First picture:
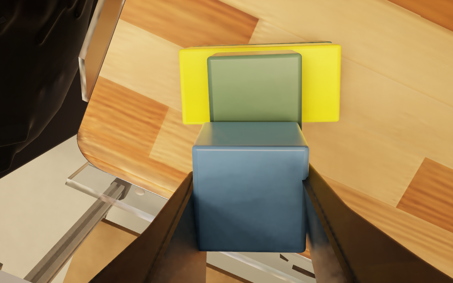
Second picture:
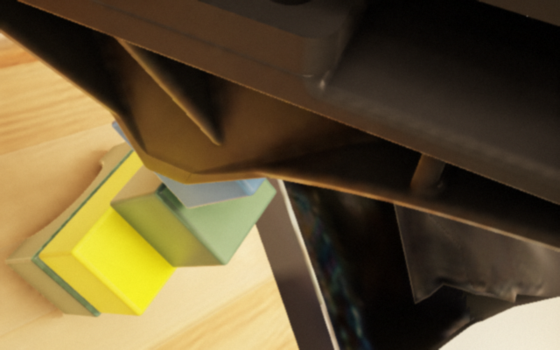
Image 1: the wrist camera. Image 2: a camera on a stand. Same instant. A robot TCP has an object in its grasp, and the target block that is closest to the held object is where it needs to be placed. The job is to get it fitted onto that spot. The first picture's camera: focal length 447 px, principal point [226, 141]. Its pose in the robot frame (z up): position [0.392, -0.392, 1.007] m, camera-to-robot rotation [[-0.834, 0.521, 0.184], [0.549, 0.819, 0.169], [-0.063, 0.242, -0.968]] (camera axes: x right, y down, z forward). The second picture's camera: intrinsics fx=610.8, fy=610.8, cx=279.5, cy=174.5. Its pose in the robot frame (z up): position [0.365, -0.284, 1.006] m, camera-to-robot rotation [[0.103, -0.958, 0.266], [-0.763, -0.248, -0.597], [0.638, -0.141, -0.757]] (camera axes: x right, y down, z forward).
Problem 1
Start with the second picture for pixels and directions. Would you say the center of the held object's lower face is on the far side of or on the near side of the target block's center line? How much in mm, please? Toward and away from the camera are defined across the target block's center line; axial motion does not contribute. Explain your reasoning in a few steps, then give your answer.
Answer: Leading end at [183, 132], target block at [222, 191]
Gap along the axis ≈ 2.7 mm
Pushed straight on, it lands at [178, 133]
Its miss has a component of 25.8 px to the near side
Scale that way ≈ 3.1 px/mm
Offset = 25.8 / 3.1 = 8.3 mm
So: near side, 8.3 mm
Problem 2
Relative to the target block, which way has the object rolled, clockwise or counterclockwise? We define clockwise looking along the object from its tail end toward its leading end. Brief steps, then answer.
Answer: Across its leading end, its midline runs from [145, 88] to [218, 172]
Matched to the target block, that would run from [144, 89] to [219, 171]
So it's rolled about 2° clockwise
So: clockwise
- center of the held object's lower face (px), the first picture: [250, 166]
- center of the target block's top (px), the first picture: [255, 102]
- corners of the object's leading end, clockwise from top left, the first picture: [203, 121], [298, 121], [295, 209], [205, 208]
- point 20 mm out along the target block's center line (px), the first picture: [255, 114]
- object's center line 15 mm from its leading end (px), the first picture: [250, 182]
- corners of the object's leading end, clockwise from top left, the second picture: [107, 125], [180, 55], [247, 137], [186, 210]
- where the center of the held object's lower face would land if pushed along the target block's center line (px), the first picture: [250, 163]
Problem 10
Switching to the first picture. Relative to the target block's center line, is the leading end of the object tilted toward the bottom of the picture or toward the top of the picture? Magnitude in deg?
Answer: up, 1°
